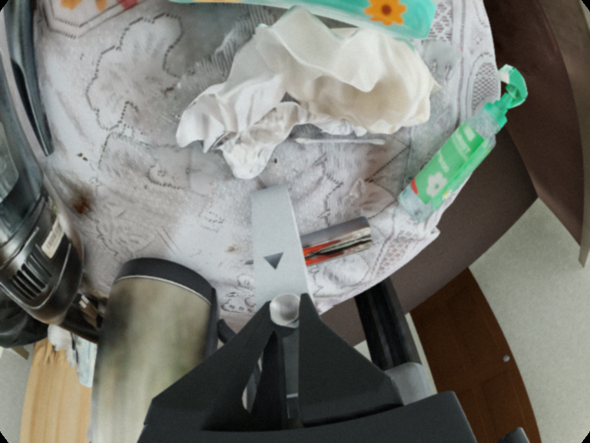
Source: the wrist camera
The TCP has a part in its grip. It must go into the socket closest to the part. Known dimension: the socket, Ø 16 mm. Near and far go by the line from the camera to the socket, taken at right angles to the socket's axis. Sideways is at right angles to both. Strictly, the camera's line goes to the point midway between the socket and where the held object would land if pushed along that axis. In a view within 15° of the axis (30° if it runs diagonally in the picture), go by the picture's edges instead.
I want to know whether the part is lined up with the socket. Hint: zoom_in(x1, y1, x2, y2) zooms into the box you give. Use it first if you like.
zoom_in(240, 260, 350, 370)
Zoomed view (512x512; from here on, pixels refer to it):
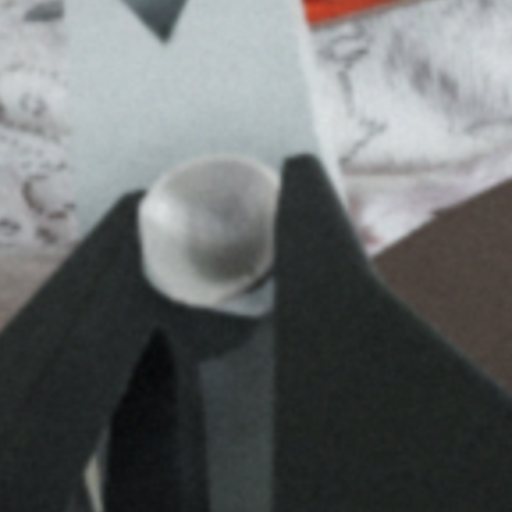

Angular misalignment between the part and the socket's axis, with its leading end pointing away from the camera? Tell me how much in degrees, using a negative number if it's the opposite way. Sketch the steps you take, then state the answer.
Leading end at x=256, y=291
10 mm back along its center line: x=235, y=259
If it were straight, that would be at x=235, y=254
The difference has a component of 3.5 px towards the camera
At about 8.7 px/mm, that's 3.5 / 8.7 = 0.4 mm
Its tail end leans asin(0.4 / 10) = 2° that way, so its leading end points away from the camera
Final answer: 2

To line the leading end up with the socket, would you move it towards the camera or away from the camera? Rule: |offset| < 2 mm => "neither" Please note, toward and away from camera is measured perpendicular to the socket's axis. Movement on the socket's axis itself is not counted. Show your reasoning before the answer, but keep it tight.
Leading end at x=256, y=291, socket at x=197, y=294
Gap along the axis ≈ 0.6 mm
Pushed straight in, it lands at x=257, y=293
Its miss has a component of 30.3 px towards the camera
Scale that way ≈ 8.11 px/mm
Offset = 30.3 / 8.11 = 3.7 mm
Final answer: away

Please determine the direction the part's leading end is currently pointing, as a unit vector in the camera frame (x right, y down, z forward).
[0.21, 0.67, 0.71]

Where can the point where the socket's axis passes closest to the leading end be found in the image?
x=195, y=292
